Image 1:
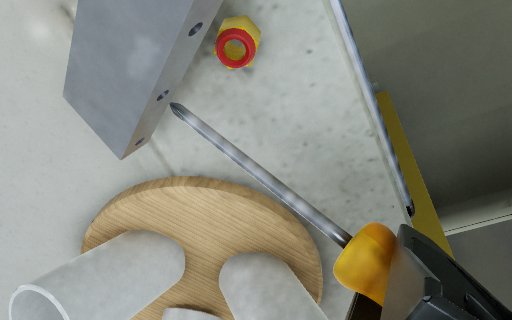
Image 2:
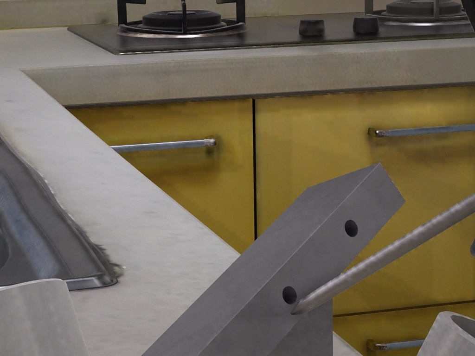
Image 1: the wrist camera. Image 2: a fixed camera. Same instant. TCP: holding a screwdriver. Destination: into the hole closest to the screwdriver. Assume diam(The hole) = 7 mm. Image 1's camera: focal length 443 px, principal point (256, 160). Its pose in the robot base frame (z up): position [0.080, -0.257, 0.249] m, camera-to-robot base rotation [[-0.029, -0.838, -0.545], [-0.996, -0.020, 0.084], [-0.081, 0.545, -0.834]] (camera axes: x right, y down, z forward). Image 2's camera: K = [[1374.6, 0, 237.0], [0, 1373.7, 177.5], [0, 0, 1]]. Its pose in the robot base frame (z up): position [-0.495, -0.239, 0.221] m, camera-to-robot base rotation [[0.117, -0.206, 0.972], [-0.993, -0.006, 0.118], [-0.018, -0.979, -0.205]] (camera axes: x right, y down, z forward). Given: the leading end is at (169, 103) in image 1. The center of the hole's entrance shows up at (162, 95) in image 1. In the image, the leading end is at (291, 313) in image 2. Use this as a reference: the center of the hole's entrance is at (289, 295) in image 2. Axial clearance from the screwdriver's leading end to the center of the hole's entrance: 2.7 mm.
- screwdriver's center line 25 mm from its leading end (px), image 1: (207, 132)
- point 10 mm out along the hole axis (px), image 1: (177, 112)
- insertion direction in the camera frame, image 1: [-0.67, -0.74, 0.03]
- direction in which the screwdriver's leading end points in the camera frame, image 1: [-0.73, -0.56, 0.39]
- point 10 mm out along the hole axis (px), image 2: (306, 290)
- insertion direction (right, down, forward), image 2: [-0.60, 0.23, 0.76]
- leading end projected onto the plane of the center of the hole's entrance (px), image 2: (286, 314)
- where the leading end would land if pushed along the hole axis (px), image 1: (166, 98)
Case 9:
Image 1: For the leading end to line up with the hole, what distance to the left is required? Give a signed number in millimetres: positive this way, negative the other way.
0.1
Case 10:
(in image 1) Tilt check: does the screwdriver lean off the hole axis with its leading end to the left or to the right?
left
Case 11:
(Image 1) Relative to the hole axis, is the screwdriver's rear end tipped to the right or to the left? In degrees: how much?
8 deg right
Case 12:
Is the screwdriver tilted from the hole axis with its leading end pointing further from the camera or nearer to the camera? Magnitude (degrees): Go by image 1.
22 deg further
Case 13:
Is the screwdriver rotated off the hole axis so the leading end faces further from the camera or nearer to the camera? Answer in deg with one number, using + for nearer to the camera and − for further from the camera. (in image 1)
-22
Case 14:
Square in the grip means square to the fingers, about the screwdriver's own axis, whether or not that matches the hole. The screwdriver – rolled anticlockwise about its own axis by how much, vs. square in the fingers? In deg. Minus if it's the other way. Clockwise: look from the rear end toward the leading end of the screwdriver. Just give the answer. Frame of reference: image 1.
25
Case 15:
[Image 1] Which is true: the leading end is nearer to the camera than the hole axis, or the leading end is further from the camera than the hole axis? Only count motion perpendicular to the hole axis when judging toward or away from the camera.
further
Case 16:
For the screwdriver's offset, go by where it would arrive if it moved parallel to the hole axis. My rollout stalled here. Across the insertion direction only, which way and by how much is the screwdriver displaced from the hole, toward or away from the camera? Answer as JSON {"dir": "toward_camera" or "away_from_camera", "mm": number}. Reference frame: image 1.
{"dir": "away_from_camera", "mm": 7.8}
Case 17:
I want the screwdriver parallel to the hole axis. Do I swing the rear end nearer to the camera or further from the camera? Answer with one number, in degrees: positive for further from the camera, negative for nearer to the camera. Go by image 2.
-18
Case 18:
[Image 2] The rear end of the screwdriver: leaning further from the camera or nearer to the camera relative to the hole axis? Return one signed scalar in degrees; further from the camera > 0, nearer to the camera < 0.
18
